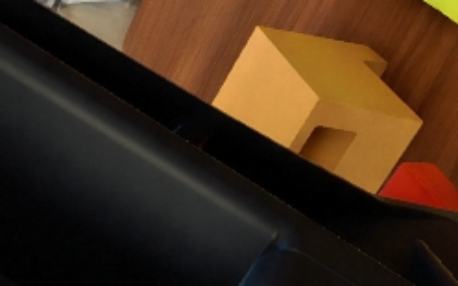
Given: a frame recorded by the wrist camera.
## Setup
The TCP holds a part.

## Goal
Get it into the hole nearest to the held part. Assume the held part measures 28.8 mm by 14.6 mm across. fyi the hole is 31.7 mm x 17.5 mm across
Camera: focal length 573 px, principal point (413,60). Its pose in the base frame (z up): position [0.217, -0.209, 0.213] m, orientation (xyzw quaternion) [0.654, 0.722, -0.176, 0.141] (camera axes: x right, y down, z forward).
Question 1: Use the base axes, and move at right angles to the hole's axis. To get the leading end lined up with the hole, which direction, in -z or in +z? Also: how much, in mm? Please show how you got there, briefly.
Move right ≈ -11.2 mm, along [-0.68, 0.54, -0.49]
Move away from the camera ≈ 8.6 mm, along [0.56, -0.04, -0.83]
z: -11.2 × -0.49 + 8.6 × -0.83 = -1.6 mm
Answer: -z, 1.6 mm
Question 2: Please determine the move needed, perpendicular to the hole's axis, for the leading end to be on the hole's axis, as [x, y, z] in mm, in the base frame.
[12.5, -6.5, -1.6]
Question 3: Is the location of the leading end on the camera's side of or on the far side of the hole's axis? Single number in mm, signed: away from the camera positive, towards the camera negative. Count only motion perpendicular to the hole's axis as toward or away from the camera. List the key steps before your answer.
Leading end at (387,201), hole at (311,170)
Gap along the axis ≈ 30.3 mm
Pushed straight in, it lands at (330,132)
Its miss has a component of 18.0 px towards the camera
Scale that way ≈ 2.08 px/mm
Offset = 18.0 / 2.08 = 8.7 mm
Answer: -8.7
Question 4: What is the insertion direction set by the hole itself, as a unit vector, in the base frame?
[-0.47, -0.84, -0.27]
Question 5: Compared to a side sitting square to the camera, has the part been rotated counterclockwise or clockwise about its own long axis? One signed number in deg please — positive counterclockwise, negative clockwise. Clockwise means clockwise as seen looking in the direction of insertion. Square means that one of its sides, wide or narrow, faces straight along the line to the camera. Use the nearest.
29
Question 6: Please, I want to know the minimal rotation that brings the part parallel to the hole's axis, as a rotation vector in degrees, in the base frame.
[4, -3, 3]
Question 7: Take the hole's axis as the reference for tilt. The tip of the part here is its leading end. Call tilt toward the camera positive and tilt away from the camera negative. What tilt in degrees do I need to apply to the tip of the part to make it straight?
-6°
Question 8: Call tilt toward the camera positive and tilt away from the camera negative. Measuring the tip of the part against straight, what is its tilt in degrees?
+6°
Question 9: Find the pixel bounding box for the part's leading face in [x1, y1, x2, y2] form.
[340, 159, 433, 244]
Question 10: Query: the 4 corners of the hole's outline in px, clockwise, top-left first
(316,124), (358,132), (307,212), (262,210)
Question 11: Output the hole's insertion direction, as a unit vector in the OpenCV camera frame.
[-0.58, -0.52, 0.63]
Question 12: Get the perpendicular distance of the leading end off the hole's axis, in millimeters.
14.2 mm
